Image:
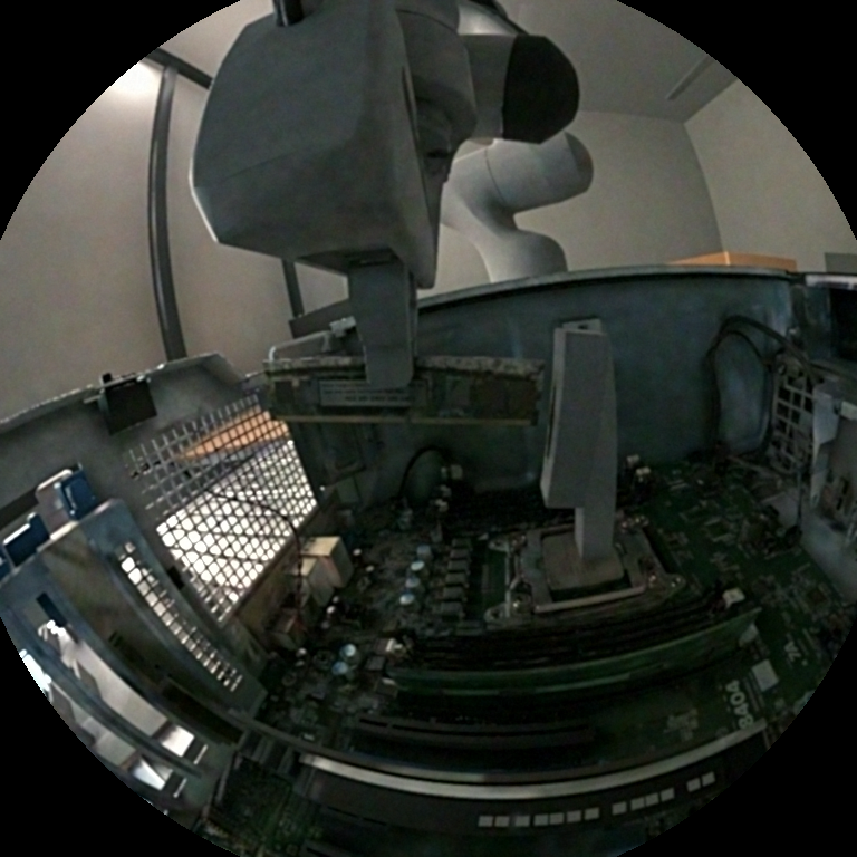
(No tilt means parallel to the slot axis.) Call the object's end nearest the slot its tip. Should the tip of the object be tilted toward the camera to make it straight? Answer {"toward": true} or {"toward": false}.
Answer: {"toward": true}
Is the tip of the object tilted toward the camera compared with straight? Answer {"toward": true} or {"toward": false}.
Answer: {"toward": false}
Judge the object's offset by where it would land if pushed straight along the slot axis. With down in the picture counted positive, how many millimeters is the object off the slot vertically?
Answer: -13.4 mm
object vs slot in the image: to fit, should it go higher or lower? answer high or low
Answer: low
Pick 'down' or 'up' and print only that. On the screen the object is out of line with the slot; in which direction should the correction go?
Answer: down
